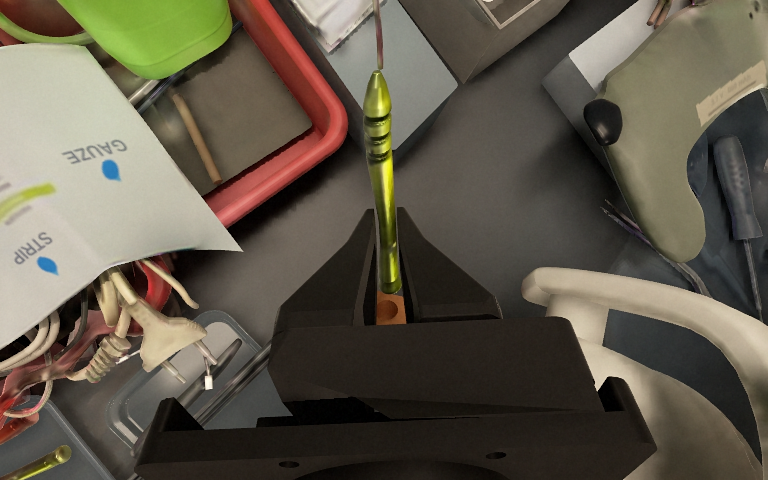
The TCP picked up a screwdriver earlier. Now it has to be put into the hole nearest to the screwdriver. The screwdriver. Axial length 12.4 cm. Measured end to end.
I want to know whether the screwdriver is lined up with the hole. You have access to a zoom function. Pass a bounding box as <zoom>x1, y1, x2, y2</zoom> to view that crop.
<zoom>320, 200, 470, 350</zoom>
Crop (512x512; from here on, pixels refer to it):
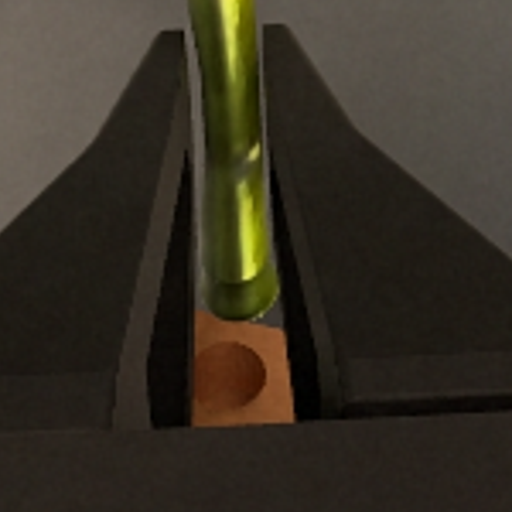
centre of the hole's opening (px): (226, 375)
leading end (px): (239, 296)
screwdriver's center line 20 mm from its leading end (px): (230, 193)
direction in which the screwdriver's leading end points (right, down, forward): [0.06, 0.73, 0.68]
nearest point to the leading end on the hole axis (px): (218, 287)
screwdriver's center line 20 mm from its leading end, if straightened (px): (232, 201)
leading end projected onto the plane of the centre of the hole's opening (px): (245, 383)
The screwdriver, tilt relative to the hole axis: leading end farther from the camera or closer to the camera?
closer
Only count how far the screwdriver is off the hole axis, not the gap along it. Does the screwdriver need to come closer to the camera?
No.
